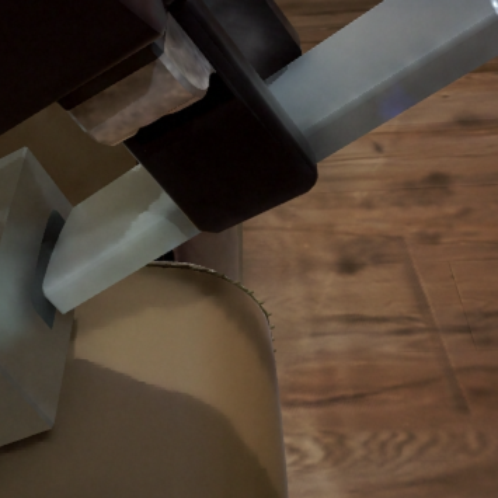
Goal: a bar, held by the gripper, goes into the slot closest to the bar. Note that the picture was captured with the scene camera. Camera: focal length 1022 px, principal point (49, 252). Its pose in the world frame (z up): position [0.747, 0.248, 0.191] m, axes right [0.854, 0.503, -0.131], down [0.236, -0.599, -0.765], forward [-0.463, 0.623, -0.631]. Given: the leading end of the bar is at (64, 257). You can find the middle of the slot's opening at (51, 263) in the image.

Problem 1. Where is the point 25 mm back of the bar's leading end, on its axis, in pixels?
(164, 193)
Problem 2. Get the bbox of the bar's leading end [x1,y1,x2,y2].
[39, 209, 90, 314]
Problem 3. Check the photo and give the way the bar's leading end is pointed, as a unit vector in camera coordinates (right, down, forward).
[-0.72, 0.46, 0.52]
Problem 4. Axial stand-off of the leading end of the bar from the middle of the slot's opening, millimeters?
3.6 mm
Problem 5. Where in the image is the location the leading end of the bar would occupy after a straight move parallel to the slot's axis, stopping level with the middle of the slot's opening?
(49, 263)
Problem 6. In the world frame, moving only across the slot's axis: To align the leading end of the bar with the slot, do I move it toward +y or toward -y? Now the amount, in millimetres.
+y, 0.7 mm
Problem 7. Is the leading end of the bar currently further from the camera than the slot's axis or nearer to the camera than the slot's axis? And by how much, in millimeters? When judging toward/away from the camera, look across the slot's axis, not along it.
Nearer, 0.9 mm
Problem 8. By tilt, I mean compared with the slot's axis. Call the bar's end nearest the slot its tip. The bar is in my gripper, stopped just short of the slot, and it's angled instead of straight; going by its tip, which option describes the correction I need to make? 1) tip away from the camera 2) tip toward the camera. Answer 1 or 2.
2
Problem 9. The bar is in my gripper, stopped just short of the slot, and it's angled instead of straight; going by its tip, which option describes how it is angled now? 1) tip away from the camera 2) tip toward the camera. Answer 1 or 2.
1
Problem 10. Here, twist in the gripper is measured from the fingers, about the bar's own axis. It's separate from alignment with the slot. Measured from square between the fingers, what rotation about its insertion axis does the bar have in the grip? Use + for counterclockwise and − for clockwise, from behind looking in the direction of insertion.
-9°
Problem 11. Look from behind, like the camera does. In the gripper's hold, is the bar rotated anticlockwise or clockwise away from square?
It's rotated clockwise by 9 degrees.
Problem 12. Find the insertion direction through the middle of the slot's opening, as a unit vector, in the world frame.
[-0.82, -0.35, -0.45]
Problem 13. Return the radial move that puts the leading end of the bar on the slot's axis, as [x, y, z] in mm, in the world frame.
[0.0, 0.7, -0.5]
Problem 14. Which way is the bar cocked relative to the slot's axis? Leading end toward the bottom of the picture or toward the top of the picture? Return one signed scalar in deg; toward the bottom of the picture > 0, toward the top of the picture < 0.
8
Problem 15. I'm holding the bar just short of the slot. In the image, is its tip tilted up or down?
Down
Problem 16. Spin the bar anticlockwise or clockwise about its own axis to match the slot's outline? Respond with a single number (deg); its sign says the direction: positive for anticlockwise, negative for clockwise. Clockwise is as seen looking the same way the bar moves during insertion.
6
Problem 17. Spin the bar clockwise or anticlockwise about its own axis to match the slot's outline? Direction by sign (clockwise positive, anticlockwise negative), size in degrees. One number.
-6
